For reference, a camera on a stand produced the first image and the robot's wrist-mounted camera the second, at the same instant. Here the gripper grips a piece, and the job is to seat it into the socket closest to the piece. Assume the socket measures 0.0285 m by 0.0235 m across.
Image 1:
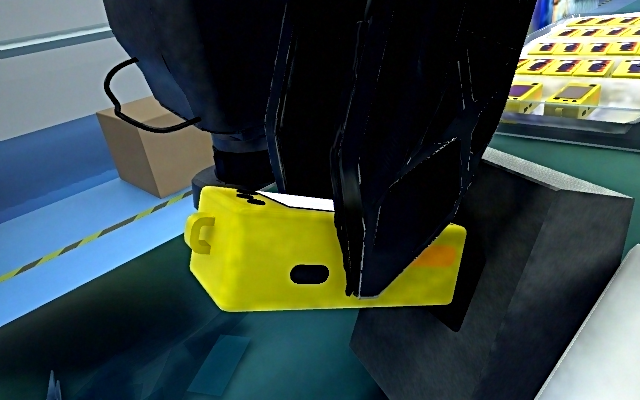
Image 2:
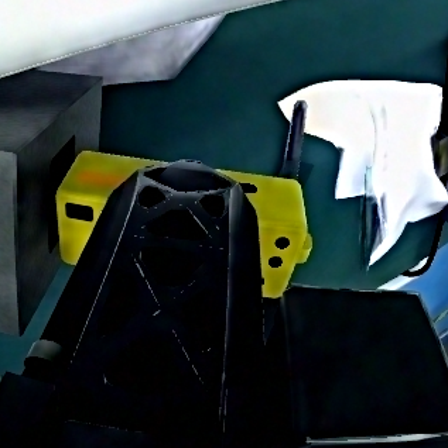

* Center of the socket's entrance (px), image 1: (434, 269)
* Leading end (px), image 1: (427, 253)
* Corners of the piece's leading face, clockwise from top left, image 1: (404, 208), (471, 228), (454, 305), (390, 273)
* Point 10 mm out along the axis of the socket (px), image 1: (406, 270)
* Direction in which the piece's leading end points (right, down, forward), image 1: [0.85, 0.10, 0.51]
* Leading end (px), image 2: (69, 206)
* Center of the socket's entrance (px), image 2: (62, 192)
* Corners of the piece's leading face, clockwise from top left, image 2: (78, 148), (81, 218), (59, 263), (53, 190)
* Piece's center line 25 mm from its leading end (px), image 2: (159, 221)
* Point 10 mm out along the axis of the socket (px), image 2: (97, 198)
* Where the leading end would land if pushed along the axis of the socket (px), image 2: (57, 204)
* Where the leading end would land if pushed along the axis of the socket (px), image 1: (436, 253)
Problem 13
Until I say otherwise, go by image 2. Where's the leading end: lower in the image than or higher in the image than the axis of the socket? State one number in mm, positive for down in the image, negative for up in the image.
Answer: 3.4
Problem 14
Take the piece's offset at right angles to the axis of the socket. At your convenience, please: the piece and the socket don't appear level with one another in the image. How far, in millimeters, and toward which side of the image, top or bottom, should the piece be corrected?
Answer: Toward the top, 3.4 mm
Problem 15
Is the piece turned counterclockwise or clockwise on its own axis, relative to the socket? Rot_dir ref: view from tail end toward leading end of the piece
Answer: Counterclockwise
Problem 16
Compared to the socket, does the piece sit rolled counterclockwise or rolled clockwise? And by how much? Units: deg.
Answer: 11° counterclockwise
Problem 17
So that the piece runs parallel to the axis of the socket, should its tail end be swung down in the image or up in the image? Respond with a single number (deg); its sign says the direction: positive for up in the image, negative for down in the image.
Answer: 1
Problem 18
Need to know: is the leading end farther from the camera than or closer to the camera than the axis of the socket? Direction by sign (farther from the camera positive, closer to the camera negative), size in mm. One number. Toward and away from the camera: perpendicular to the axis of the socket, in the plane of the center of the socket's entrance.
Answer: -3.1
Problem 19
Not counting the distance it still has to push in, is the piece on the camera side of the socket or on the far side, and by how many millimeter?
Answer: On the camera side, 3.1 mm.
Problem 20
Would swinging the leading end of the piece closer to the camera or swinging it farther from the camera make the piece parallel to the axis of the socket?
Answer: Closer
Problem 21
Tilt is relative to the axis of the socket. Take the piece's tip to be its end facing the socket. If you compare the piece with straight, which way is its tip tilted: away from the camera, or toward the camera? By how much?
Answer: Away from the camera, 2 degrees
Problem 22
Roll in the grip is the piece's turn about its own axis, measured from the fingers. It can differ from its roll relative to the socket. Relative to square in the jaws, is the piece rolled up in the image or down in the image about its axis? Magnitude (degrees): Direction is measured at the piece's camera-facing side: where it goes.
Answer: 7° down
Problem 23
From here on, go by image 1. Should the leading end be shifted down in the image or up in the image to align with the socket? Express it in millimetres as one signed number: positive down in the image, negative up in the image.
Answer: 4.5
